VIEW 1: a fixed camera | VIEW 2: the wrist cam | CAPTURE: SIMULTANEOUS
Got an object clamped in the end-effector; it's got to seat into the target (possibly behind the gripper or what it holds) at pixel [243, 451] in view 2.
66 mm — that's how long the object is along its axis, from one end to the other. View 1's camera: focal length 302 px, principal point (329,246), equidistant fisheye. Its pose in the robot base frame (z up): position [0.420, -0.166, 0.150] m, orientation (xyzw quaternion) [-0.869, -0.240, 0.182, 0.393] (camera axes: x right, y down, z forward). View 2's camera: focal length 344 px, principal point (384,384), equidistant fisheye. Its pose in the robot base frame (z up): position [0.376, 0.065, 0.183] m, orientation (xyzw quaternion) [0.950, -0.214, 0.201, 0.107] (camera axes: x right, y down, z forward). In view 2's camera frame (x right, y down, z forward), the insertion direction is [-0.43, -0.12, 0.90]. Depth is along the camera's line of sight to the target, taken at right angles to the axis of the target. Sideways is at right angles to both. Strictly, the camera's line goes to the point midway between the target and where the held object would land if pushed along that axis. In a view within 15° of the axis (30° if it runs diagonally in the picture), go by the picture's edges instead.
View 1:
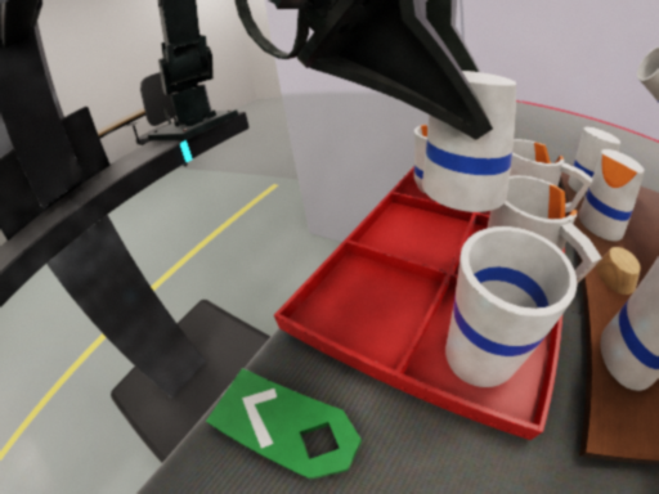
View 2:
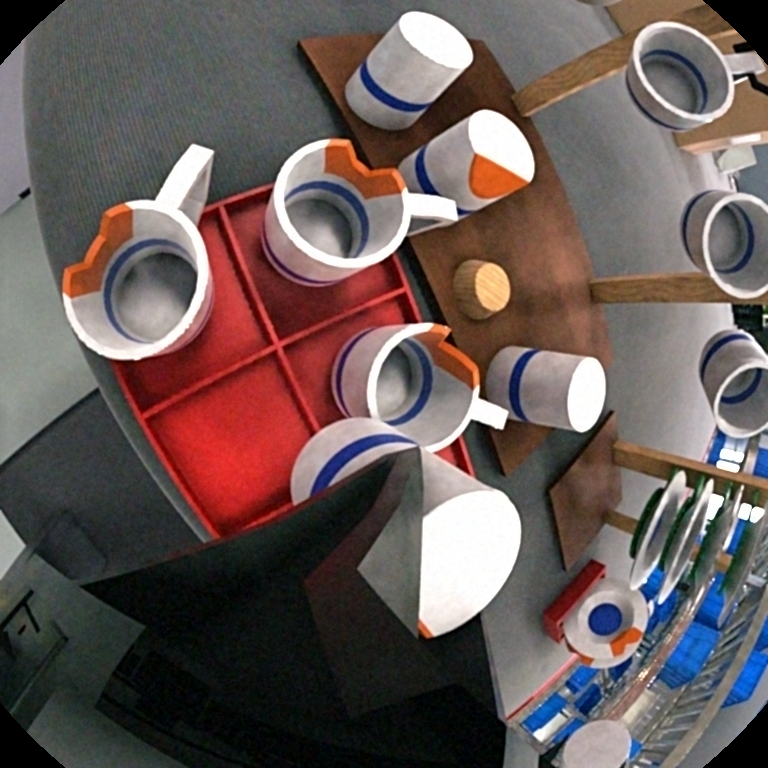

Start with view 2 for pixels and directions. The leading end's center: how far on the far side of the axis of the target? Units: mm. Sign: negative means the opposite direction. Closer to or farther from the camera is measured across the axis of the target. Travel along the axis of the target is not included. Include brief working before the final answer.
View 2: leading end at (355,481), target at (243,451)
View 1: leading end at (464,188), target at (415,225)
Let g be the gap along the axis, d the offset away from view 2's camera, and s the offset to the right in view 2
s ≈ 37.1 mm
In view 2 it looks 18.5 mm out along the axis: 0.3 g + 0.89 d - 0.33 s = 18.5
In view 1 it looks 23.9 mm out along the axis: 0.81 g - 0.54 d - 0.2 s = 23.9
Solving: g = 50.4 mm, d = 17.6 mm
Answer: 17.6

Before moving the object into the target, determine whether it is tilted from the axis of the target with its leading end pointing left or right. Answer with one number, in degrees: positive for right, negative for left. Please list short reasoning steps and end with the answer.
Leading end at (355,481)
50 mm back along its center line: (422,543)
If it were straight, that would be at (420,545)
The difference has a component of 2.6 px right
At about 3.55 px/mm, that's 2.6 / 3.55 = 0.7 mm
Its tail end leans asin(0.7 / 50) = 1° that way, so its leading end points left
Answer: -1
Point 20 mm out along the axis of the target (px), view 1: (416,202)
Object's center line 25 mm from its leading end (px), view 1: (469,149)
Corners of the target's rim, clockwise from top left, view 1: (391,193), (473,212), (447,271), (348,239)
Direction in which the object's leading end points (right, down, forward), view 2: [-0.44, -0.11, 0.89]
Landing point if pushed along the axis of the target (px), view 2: (321,445)
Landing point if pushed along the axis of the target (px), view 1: (455,252)

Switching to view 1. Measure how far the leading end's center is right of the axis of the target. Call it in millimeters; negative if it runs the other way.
31.1
